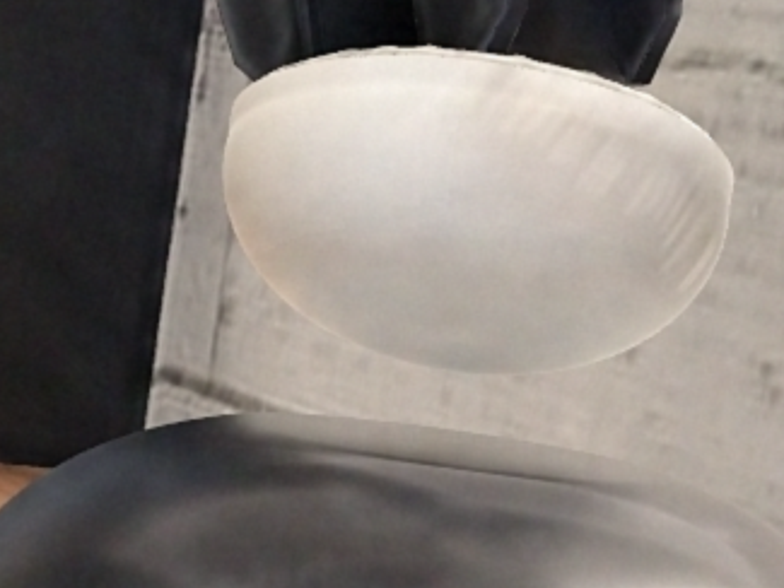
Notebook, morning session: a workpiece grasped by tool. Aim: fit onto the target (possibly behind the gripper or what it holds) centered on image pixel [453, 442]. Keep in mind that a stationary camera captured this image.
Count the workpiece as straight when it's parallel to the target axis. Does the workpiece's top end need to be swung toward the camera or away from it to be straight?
The top end needs to be swung toward the camera.
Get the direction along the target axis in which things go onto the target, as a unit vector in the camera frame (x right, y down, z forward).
[-0.14, 0.99, 0.06]
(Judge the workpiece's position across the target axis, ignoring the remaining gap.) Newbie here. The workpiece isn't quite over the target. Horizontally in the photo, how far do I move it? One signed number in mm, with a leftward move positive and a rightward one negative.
-1.5 mm
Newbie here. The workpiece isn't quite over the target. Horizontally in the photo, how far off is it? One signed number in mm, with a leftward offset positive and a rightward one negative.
+1.5 mm
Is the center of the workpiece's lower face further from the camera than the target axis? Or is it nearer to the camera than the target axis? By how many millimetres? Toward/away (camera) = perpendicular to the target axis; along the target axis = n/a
Can't tell exactly from this view: somewhere between 8.0 mm nearer and 3.0 mm further. A closer look or another angle would help.
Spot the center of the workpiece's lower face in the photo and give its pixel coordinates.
(450, 346)
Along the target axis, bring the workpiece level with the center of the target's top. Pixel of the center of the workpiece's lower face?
(437, 439)
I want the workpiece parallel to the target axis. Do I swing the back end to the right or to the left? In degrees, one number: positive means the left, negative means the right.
1
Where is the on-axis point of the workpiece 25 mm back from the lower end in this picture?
(491, 80)
